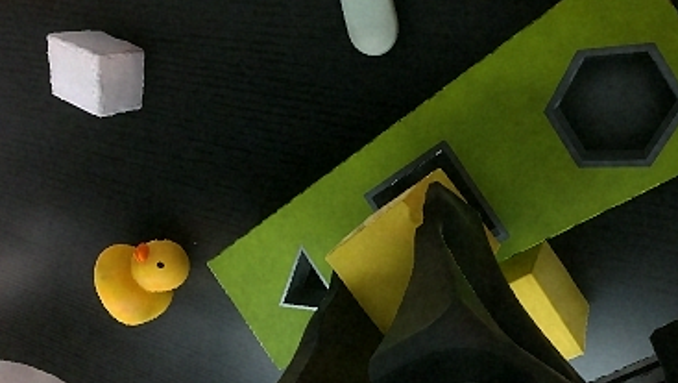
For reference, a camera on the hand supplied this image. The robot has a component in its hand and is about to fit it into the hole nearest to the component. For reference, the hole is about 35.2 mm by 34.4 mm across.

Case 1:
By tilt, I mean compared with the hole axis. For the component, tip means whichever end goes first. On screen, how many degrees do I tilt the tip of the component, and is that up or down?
2°, down

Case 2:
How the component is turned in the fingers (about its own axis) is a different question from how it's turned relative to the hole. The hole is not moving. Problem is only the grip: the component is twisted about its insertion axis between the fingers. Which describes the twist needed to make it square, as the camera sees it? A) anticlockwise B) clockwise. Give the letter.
A

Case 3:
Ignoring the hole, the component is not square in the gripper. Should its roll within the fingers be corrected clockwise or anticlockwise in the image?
Anticlockwise

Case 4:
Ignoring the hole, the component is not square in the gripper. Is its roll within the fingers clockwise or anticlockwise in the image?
Clockwise

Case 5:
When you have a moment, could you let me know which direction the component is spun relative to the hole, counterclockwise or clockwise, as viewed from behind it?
Counterclockwise

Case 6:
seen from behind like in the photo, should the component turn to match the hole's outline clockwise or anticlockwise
clockwise

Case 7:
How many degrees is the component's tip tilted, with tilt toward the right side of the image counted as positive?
-4°

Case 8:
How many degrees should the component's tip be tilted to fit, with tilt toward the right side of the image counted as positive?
4°

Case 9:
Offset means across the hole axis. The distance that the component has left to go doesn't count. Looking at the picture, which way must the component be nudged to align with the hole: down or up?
Up

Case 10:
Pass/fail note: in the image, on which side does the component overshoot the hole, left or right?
Right

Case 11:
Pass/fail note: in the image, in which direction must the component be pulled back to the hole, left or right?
Left
